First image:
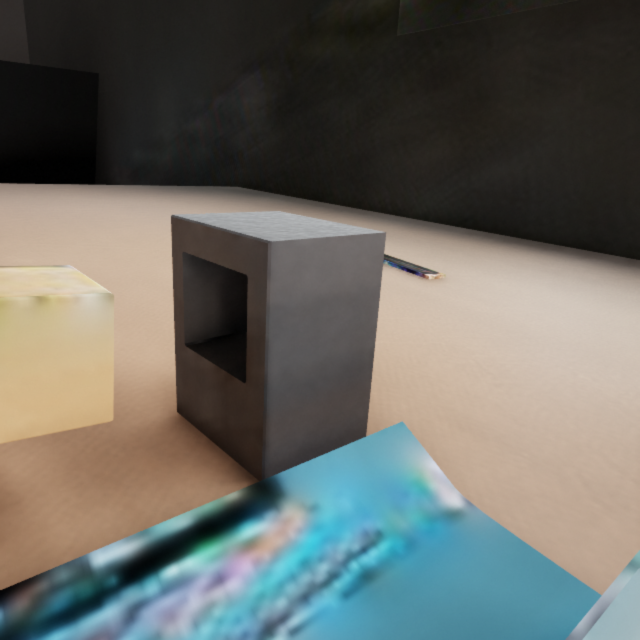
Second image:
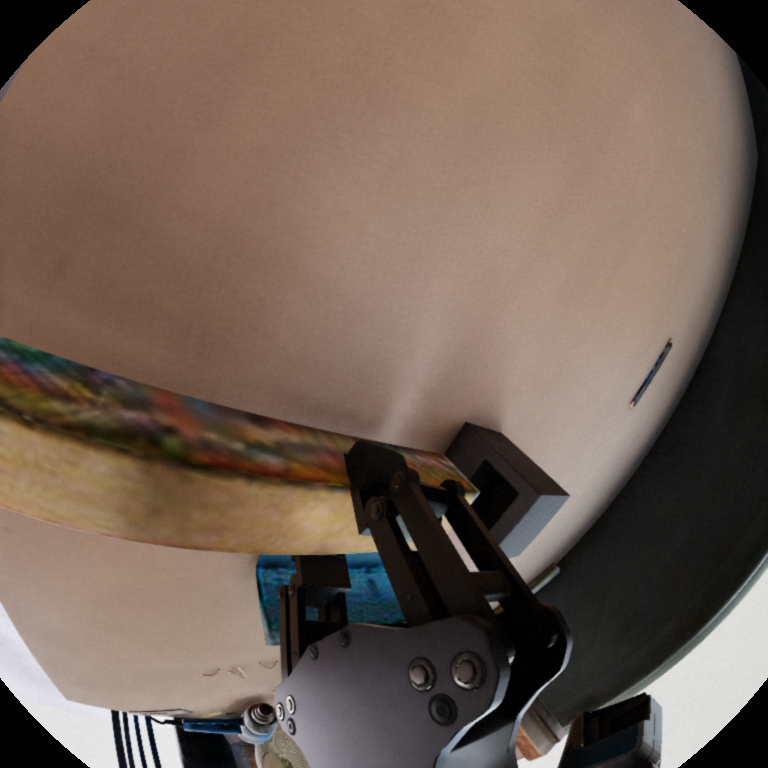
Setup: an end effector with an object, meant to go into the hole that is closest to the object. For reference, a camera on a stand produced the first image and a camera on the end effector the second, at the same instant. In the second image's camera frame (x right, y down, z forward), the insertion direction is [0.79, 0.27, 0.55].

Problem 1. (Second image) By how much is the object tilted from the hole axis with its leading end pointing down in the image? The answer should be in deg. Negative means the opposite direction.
-1.4
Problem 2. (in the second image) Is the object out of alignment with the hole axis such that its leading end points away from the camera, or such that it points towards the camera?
away
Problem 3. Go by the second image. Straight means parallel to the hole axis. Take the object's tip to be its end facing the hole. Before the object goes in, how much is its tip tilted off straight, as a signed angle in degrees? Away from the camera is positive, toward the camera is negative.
+4.7°
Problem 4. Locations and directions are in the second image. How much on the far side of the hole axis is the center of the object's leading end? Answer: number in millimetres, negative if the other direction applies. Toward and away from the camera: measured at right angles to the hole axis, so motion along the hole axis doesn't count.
1
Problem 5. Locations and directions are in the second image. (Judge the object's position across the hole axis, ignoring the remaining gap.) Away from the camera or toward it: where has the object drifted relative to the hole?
Away from it
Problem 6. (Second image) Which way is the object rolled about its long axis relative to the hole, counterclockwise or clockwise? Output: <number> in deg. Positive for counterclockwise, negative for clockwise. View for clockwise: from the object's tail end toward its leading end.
1.2
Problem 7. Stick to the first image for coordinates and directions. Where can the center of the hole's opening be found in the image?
(212,314)
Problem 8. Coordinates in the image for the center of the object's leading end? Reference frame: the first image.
(92,337)
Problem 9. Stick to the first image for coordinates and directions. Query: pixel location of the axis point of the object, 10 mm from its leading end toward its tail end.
(45,342)
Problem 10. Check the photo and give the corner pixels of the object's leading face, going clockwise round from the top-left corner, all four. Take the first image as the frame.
(71,264), (118,293), (116,421), (73,372)
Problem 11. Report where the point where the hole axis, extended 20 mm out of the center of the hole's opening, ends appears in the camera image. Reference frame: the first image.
(142,326)
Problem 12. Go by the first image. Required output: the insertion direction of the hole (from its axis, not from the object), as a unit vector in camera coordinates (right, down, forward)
[0.75, -0.16, 0.65]
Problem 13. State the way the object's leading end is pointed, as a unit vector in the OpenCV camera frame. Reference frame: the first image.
[0.76, -0.08, 0.64]
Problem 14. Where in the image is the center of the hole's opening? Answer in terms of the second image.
(483,499)
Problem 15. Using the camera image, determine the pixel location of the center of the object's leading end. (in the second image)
(440,499)
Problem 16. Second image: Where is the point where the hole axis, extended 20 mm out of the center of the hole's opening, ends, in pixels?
(459,498)
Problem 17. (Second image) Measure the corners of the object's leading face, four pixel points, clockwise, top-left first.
(442,453), (480,492), (438,545), (406,504)
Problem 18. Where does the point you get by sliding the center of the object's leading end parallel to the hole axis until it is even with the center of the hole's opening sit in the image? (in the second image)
(481,501)
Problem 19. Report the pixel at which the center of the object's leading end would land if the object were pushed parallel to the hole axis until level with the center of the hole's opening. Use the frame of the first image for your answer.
(214,315)
